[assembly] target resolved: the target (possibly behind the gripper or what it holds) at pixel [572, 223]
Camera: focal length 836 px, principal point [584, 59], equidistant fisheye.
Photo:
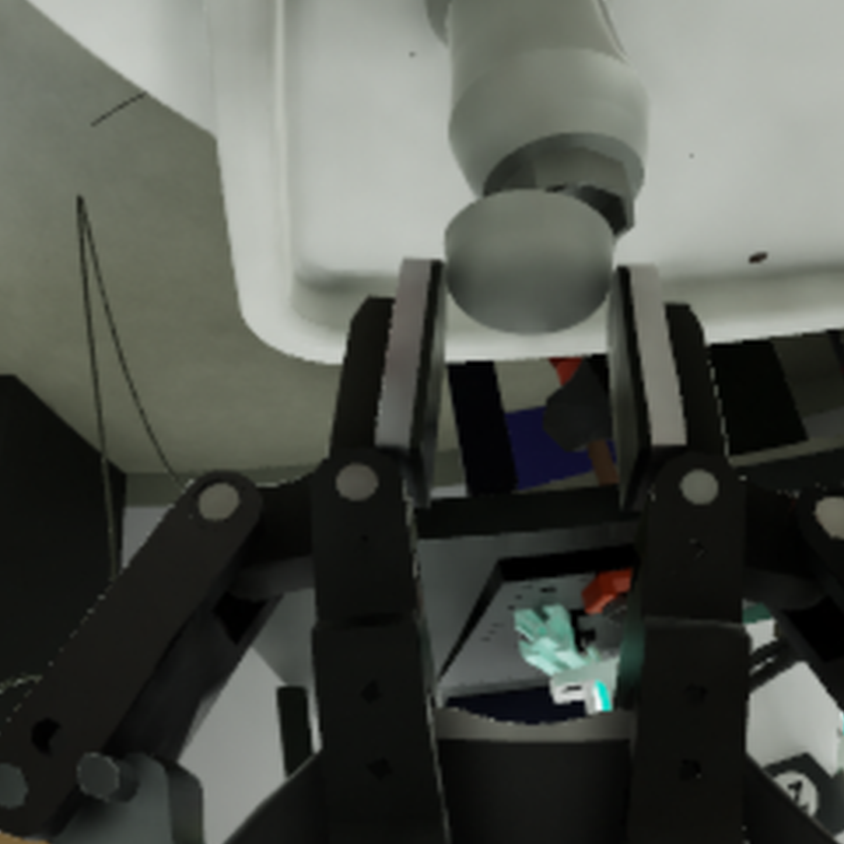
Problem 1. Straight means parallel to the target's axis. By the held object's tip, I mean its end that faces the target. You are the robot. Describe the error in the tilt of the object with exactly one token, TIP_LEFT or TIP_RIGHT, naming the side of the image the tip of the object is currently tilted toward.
TIP_RIGHT
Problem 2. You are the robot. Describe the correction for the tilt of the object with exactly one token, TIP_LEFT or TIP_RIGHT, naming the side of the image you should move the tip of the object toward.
TIP_LEFT
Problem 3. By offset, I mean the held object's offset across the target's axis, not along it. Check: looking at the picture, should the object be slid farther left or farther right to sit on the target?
Farther right
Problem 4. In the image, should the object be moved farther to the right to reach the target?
Yes
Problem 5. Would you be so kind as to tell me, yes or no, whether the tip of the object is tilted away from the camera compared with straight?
Yes
